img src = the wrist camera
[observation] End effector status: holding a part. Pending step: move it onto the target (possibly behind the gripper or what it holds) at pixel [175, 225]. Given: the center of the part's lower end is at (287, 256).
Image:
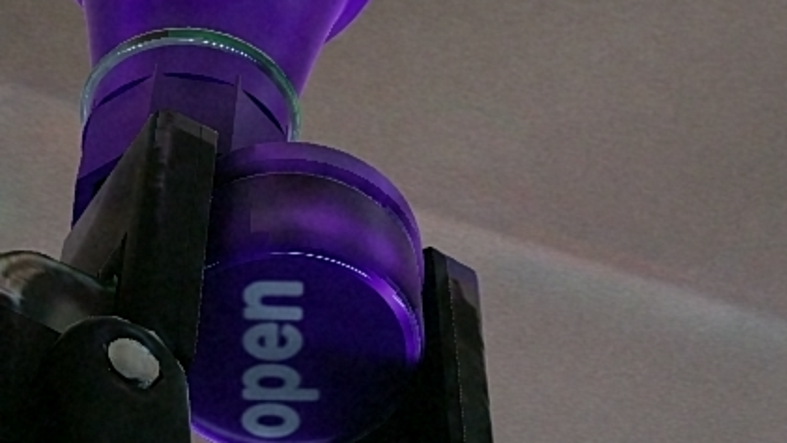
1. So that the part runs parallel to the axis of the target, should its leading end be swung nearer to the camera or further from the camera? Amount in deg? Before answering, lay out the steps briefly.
If it were straight, the part would be seen about 45° from end-on
It's seen about 36° from end-on
Its back end leans 45 - 36 = 9° nearer to the camera, so its leading end points further from the camera
Answer: nearer, 9°

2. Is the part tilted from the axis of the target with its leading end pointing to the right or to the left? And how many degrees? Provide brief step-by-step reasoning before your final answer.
Leading end at (287, 256)
10 mm back along its center line: (285, 313)
If it were straight, that would be at (283, 324)
The difference has a component of 1.0 px to the right
At about 9.67 px/mm, that's 1.0 / 9.67 = 0.1 mm
Its back end leans asin(0.1 / 10) = 1° that way, so its leading end points to the left
Answer: left, 1°

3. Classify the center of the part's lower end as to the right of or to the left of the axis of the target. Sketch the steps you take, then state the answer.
Leading end at (287, 256), target at (175, 225)
Gap along the axis ≈ 3.7 mm
Pushed straight on, it lands at (289, 232)
Its miss has a component of 113.6 px to the right
Scale that way ≈ 9.1 px/mm
Offset = 113.6 / 9.1 = 12.5 mm
Answer: right

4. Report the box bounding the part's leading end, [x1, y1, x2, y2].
[153, 141, 422, 362]

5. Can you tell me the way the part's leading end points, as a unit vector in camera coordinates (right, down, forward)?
[-0.04, -0.46, 0.89]

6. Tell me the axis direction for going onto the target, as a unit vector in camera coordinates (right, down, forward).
[-0.01, -0.59, 0.81]

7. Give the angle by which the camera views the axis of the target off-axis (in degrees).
44°

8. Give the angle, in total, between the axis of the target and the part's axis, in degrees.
9°
